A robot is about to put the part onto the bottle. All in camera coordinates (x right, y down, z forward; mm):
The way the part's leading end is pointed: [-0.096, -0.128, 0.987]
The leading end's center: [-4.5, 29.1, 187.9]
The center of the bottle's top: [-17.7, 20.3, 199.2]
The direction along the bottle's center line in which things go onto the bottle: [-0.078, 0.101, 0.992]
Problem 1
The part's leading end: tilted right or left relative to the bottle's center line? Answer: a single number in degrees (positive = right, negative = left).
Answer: -1

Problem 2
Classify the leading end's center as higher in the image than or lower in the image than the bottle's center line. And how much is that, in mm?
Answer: 9.9 mm lower

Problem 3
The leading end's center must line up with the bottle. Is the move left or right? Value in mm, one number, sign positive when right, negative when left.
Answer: -12.4

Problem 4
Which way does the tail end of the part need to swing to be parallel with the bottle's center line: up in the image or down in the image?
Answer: up
